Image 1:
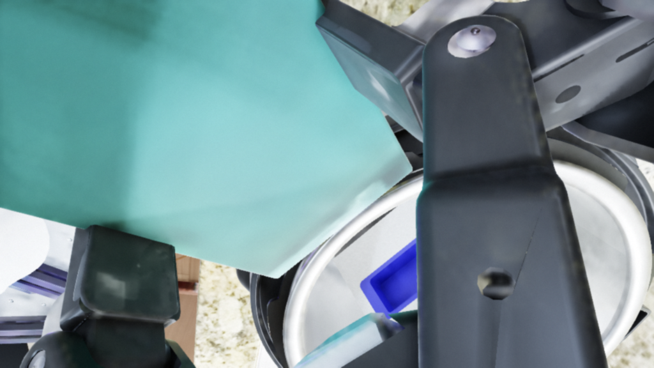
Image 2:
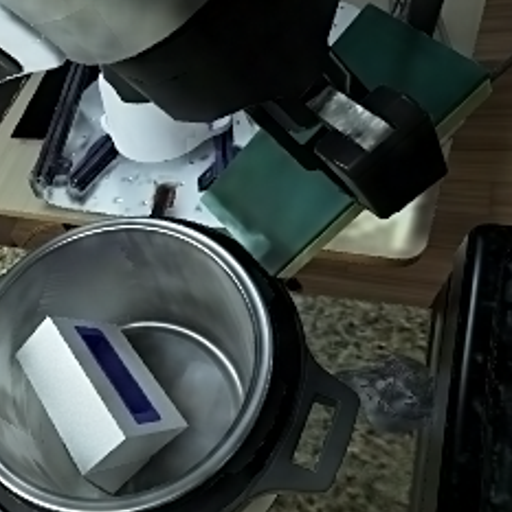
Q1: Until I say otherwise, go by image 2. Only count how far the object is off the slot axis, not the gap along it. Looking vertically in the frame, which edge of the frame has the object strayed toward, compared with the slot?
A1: The top edge
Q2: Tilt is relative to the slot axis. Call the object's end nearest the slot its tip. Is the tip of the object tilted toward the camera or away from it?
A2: away
